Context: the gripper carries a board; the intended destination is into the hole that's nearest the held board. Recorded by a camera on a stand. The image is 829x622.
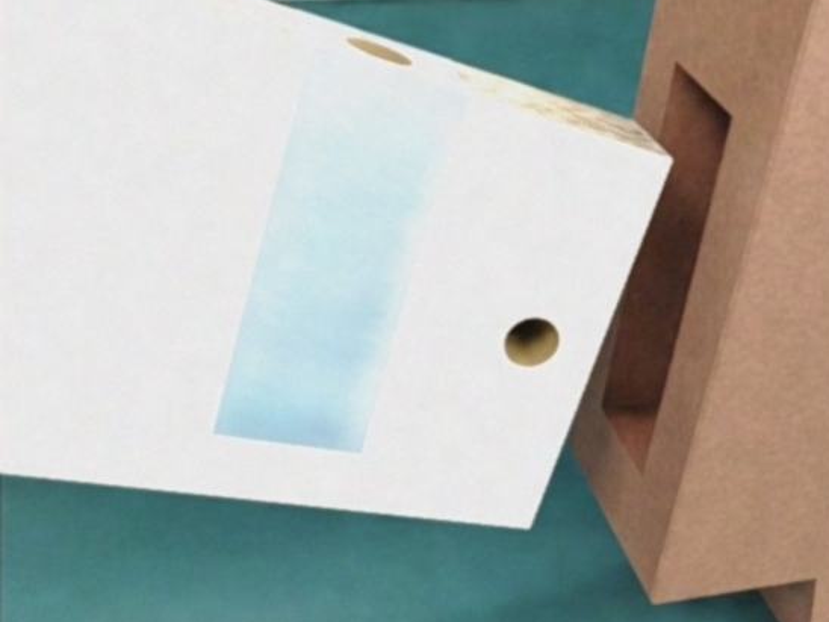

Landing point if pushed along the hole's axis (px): [668, 326]
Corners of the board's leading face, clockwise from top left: [633, 120], [673, 159], [530, 528], [504, 468]
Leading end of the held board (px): [580, 329]
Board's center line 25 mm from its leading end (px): [392, 289]

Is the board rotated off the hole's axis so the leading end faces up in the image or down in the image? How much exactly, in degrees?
Down, 13°
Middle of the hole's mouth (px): [658, 280]

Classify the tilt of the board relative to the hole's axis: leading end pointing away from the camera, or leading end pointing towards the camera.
Away

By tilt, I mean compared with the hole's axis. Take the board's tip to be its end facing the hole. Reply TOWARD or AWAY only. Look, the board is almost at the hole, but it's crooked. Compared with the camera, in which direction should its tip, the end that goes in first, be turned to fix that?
TOWARD
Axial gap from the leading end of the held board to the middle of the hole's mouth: 12.8 mm

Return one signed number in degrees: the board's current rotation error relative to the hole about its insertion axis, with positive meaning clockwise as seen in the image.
-6

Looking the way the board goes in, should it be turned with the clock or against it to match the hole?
With it

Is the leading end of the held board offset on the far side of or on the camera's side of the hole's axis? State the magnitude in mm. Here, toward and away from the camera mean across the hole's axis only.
Camera's side, 2.9 mm

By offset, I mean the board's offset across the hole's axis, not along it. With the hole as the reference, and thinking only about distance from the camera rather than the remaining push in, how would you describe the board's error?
Closer to the camera than the target
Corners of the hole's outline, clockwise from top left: [675, 60], [732, 116], [642, 477], [600, 406]
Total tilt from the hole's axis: 13°
